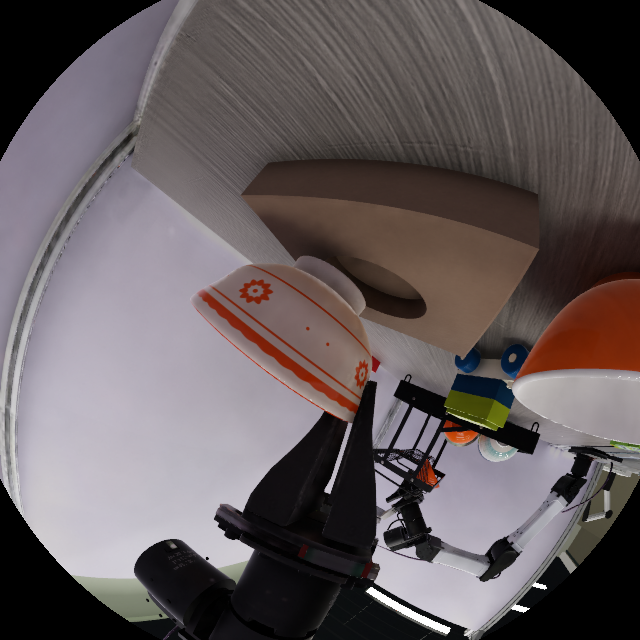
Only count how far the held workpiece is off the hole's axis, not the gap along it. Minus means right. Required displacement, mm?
-25 mm
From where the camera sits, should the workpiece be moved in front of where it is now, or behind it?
behind
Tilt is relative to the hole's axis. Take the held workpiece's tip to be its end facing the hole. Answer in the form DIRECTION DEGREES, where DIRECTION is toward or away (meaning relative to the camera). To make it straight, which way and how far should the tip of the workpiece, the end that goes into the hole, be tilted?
toward 2
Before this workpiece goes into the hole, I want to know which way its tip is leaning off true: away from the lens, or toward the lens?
Away from the lens
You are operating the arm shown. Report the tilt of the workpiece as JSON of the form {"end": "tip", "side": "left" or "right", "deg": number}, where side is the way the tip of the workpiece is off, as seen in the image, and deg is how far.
{"end": "tip", "side": "right", "deg": 8}
